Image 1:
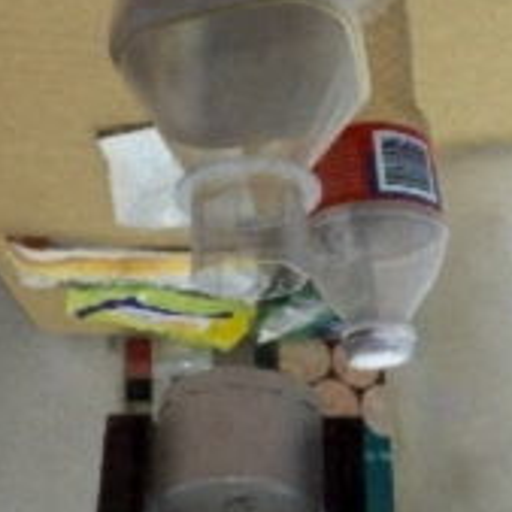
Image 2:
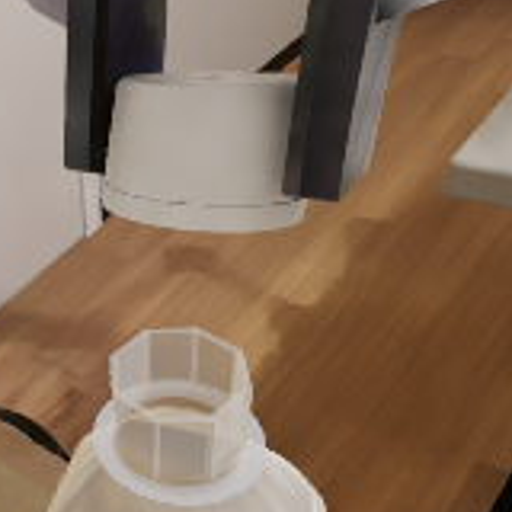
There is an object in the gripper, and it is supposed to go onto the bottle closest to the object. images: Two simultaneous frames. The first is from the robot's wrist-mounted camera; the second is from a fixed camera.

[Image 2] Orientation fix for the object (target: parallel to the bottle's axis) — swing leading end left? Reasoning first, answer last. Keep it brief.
Leading end at [198, 208]
20 mm back along its center line: [215, 84]
If it were straight, that would be at [203, 97]
The difference has a component of 12.7 px right
At about 7.1 px/mm, that's 12.7 / 7.1 = 1.8 mm
Its rear end leans asin(1.8 / 20) = 5° that way, so its leading end points left
So: no
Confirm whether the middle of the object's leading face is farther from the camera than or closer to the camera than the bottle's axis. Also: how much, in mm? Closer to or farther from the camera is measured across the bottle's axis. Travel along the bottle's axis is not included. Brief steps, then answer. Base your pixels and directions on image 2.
Image 2: leading end at [198, 208], bottle at [177, 372]
Image 1: leading end at [242, 412], bottle at [250, 281]
Let g be the gap along the axis, d the offset away from image 2's camera, and s the offset to the right in image 2
s ≈ 2.4 mm
In image 2 it looks 27.8 mm out along the axis: 0.69 g + 0.72 d - 0.01 s = 27.8
In image 1 it looks 24.2 mm out along the axis: 0.94 g - 0.31 d - 0.14 s = 24.2
Solving: g = 29.5 mm, d = 10.4 mm
So: 10.4 mm farther
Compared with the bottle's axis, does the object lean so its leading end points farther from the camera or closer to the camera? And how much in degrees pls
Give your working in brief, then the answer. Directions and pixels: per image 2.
If it were straight, the object would be seen about 56° from end-on
It's seen about 76° from end-on
Its rear end leans 76 - 56 = 20° farther from the camera, so its leading end points closer to the camera
So: 20 deg closer
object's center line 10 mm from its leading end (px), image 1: [239, 460]
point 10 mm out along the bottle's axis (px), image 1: [251, 326]
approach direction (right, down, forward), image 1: [-0.03, -0.92, 0.38]
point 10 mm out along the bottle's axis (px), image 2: [179, 333]
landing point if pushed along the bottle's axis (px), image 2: [192, 335]
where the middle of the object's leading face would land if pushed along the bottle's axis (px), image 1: [239, 263]
